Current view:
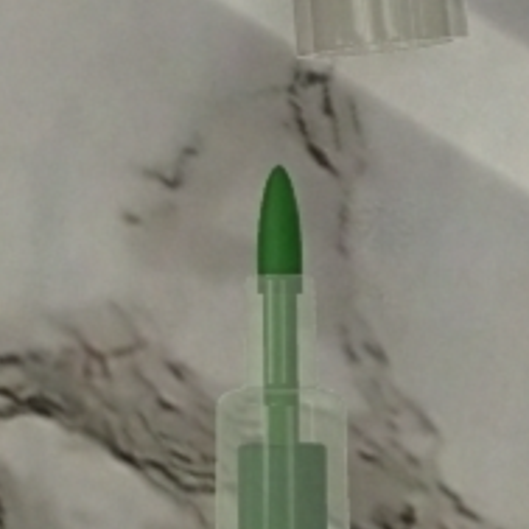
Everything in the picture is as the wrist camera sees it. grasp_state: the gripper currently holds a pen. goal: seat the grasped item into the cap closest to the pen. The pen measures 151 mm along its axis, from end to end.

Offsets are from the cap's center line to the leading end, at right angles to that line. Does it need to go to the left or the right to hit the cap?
right
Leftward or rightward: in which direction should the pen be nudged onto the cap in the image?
Rightward
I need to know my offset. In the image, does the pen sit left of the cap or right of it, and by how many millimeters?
Left of it, 6.8 mm
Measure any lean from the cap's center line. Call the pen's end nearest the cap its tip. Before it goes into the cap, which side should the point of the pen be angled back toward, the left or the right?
It should be angled back toward the left.
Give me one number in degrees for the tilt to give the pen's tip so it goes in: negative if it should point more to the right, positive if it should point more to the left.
+6°
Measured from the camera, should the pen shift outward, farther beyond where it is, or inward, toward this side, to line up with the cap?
Outward
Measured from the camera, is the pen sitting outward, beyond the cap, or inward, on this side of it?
Inward
